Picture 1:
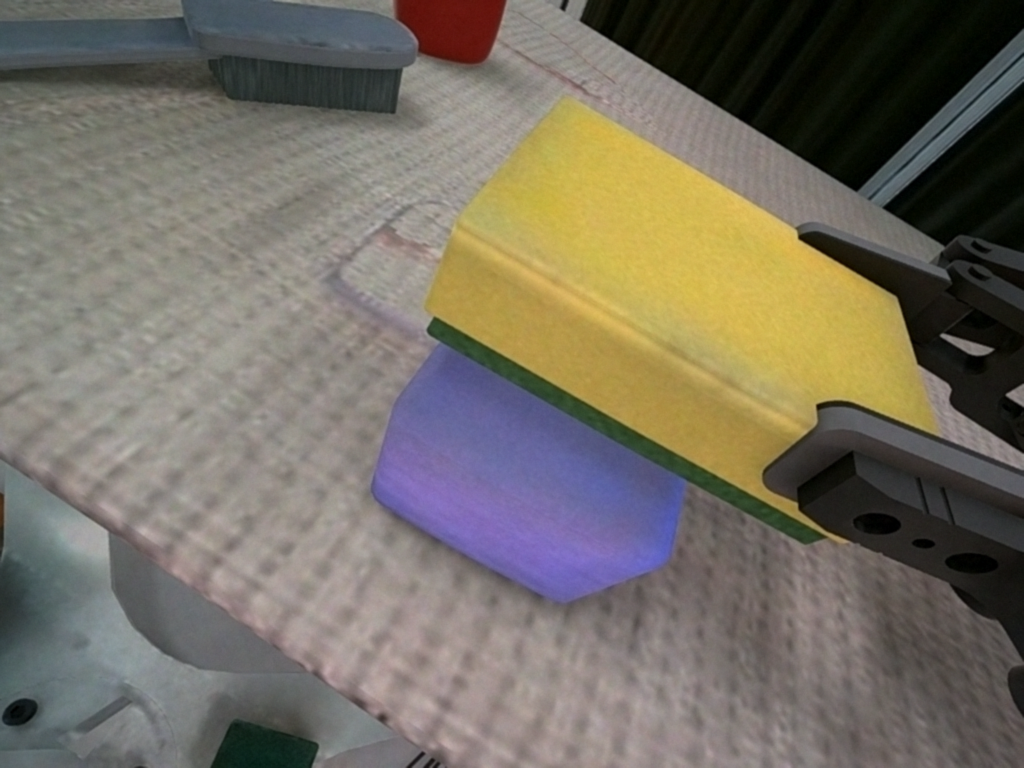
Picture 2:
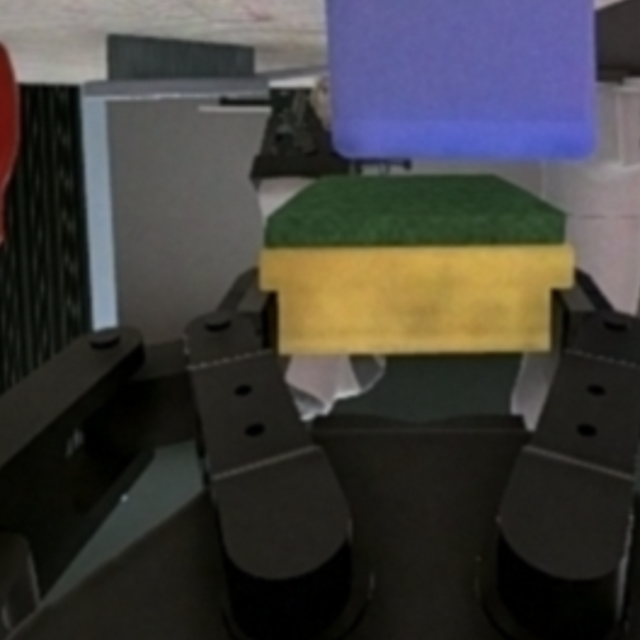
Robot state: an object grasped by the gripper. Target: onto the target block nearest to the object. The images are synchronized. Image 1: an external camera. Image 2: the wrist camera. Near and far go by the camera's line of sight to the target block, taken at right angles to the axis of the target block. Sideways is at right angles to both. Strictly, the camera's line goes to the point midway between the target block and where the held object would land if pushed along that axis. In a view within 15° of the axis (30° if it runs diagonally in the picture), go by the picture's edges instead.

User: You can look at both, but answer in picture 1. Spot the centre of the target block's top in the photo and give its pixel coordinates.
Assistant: (578, 382)
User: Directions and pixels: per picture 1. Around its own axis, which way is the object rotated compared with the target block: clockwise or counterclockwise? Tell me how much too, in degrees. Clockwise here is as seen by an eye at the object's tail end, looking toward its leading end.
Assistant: counterclockwise, 2°
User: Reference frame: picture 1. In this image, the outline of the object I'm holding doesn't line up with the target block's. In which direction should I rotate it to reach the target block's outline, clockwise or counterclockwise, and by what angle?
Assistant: Clockwise, 2°.
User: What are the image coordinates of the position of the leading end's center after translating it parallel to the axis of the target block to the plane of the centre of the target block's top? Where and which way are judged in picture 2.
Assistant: (411, 155)
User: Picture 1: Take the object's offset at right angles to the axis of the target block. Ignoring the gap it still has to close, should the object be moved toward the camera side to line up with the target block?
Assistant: Yes
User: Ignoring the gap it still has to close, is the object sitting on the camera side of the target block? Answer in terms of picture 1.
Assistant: No
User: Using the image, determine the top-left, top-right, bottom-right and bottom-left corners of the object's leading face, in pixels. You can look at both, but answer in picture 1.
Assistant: (524, 195), (796, 354), (808, 550), (418, 332)
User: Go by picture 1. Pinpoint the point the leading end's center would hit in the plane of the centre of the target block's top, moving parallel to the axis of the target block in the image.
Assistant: (623, 368)
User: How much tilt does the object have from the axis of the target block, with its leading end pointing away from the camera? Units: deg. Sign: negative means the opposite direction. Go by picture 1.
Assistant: 1
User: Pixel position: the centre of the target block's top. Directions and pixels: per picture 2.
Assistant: (453, 153)
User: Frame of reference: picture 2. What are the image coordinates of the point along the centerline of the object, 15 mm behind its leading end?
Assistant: (411, 238)
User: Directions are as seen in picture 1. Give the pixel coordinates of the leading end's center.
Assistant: (644, 345)
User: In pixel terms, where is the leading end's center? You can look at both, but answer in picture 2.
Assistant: (410, 189)
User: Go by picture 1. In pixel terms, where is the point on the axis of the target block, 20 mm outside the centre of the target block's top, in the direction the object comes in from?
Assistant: (618, 332)
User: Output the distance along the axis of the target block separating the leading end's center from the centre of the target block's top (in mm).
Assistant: 10.3 mm
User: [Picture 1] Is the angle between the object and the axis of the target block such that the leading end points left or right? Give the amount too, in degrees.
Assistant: left, 1°
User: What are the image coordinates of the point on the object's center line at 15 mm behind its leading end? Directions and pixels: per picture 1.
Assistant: (679, 306)
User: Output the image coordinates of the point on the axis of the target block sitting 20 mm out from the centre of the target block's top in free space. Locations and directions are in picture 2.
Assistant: (452, 215)
